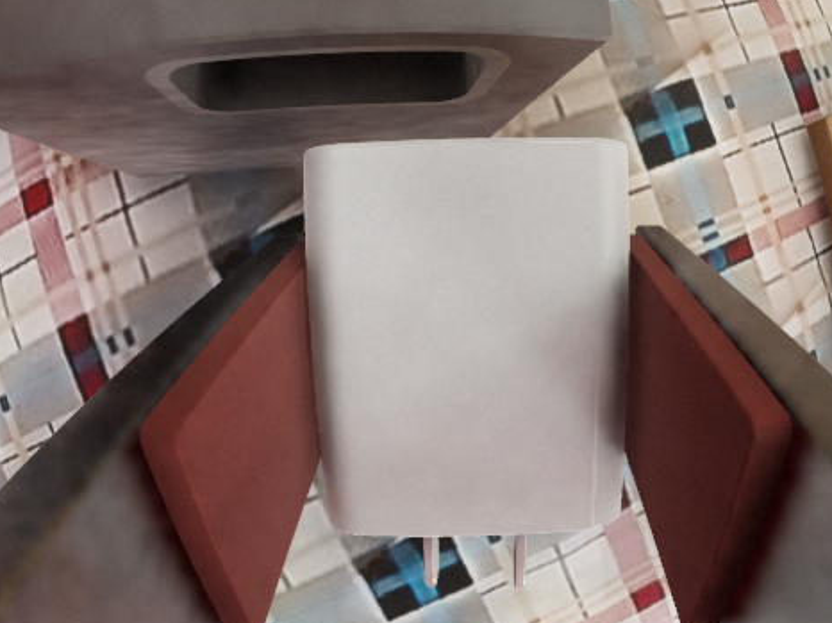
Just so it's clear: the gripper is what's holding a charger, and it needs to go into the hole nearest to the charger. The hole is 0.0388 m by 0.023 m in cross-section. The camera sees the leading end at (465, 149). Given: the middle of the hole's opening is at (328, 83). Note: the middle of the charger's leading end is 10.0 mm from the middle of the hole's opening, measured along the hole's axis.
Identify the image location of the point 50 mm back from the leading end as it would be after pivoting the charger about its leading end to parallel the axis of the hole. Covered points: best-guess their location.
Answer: (485, 530)

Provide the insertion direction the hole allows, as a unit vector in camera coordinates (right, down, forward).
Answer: [-0.05, -1.00, -0.06]

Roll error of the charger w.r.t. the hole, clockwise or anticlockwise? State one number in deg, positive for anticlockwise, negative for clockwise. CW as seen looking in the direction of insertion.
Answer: 11

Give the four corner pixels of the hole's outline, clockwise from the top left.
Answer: (156, 67), (497, 52), (461, 102), (205, 114)

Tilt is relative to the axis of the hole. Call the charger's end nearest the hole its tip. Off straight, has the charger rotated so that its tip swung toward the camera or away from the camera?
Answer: Toward the camera

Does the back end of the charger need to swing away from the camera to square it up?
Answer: No

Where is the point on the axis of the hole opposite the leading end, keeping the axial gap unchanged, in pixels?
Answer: (330, 159)

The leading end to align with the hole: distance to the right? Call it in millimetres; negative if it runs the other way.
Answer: -17.0

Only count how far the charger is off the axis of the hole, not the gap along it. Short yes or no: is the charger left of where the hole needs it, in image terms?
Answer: No

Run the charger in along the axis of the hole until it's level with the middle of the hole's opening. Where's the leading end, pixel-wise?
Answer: (462, 72)

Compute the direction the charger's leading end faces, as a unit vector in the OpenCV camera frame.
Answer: [-0.02, -1.00, -0.10]

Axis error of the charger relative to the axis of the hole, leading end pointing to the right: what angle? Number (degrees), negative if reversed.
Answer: 1

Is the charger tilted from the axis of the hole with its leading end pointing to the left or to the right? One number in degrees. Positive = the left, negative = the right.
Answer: -1
